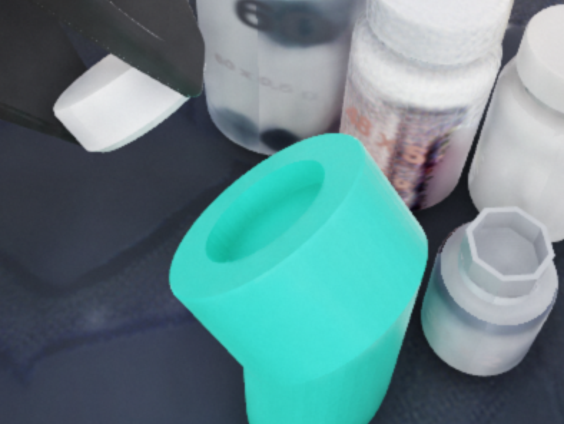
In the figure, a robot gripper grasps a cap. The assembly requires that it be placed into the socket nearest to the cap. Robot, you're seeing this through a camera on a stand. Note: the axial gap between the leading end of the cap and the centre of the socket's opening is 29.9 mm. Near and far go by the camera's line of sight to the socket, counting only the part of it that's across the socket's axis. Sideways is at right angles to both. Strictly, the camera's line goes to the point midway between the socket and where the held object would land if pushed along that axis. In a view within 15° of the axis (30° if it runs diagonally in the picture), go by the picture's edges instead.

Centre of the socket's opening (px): x=264, y=208
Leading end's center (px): x=151, y=110
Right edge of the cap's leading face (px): x=208, y=68
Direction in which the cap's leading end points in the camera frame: [0.50, 0.76, 0.42]
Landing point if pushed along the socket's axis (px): x=244, y=220

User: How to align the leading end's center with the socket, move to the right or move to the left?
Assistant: Right

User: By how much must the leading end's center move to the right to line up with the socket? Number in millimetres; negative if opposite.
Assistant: +5
